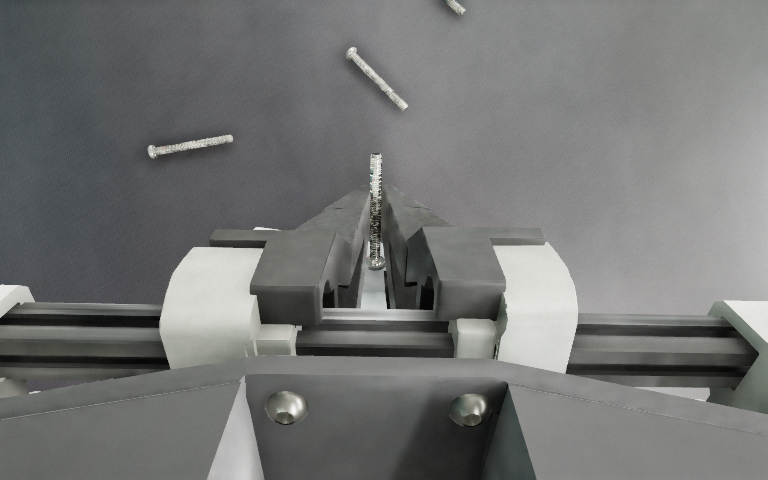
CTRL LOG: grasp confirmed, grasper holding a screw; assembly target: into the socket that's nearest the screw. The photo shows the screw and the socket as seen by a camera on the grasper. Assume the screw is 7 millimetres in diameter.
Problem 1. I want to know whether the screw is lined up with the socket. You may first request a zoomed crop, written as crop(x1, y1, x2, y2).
crop(320, 180, 450, 310)
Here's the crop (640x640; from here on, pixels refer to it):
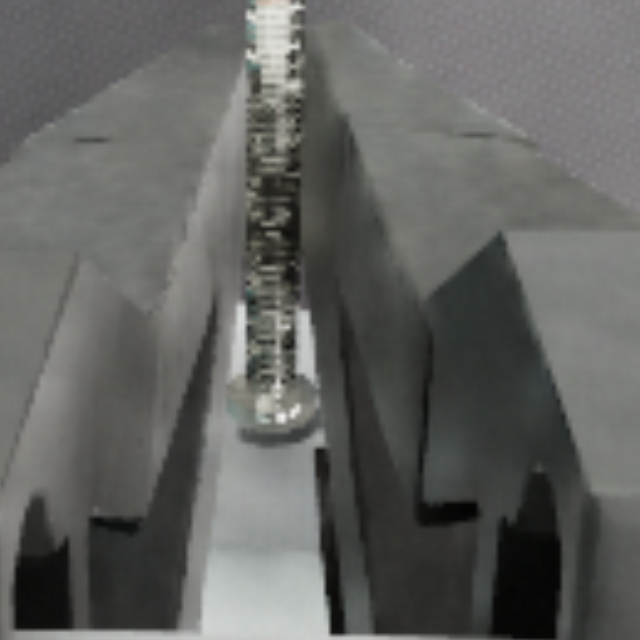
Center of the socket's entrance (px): [269, 418]
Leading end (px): [270, 419]
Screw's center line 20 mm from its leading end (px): [273, 179]
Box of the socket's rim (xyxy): [216, 390, 323, 446]
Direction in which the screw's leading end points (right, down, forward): [-0.02, 0.89, 0.46]
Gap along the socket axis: 2.3 mm
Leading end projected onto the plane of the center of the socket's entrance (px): [270, 445]
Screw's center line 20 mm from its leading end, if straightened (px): [272, 181]
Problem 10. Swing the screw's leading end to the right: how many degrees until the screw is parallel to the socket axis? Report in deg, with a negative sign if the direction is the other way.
0
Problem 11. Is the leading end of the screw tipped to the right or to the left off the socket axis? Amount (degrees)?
0°
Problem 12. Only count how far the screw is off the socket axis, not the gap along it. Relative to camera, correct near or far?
Far
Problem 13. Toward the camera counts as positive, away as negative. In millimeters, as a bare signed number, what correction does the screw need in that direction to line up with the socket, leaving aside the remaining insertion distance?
-4.0
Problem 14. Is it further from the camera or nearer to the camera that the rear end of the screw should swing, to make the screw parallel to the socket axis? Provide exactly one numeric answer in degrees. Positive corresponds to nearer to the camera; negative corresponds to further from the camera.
1
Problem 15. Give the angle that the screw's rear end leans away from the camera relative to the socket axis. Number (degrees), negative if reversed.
1
